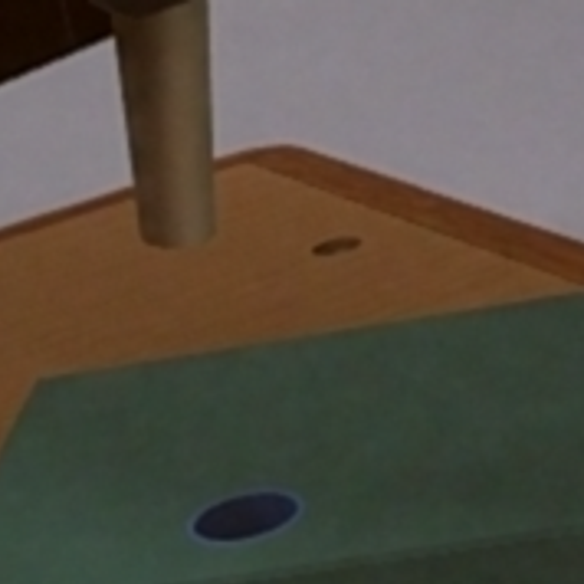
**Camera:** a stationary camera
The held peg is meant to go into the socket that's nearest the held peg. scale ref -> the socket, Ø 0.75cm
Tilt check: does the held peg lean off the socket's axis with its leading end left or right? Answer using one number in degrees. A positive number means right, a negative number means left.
-8
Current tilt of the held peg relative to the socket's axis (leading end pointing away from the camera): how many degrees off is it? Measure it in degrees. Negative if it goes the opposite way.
10
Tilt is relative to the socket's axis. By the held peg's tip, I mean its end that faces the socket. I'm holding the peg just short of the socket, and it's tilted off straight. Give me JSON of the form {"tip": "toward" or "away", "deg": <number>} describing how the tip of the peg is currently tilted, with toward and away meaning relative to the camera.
{"tip": "away", "deg": 10}
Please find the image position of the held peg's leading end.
(178, 231)
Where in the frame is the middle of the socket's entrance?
(245, 516)
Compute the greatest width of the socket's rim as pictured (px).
106 px
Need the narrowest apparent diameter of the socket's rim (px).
43 px
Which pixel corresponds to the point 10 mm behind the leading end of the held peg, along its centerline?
(166, 86)
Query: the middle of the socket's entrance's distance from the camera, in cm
14.6 cm
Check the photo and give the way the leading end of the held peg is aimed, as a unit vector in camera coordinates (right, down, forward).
[0.02, 0.82, 0.57]
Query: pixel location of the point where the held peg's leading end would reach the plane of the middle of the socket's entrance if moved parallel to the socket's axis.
(245, 514)
